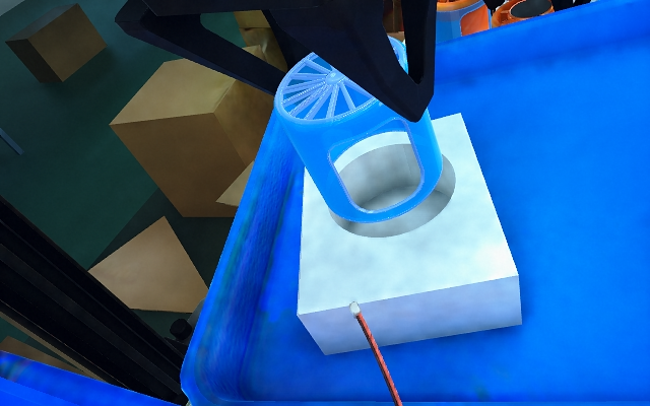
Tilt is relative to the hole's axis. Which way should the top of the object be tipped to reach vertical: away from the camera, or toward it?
away
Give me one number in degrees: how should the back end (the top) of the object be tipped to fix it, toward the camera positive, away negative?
-3°
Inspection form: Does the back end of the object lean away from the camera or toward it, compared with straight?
The back end leans 3° toward the camera.
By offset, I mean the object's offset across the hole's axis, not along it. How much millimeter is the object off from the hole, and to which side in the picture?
1.9 mm to the left
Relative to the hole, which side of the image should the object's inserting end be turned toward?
Left
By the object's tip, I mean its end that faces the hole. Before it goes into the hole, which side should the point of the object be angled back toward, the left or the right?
It should be angled back toward the left.
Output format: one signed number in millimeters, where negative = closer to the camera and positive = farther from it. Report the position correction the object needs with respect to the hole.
2.4
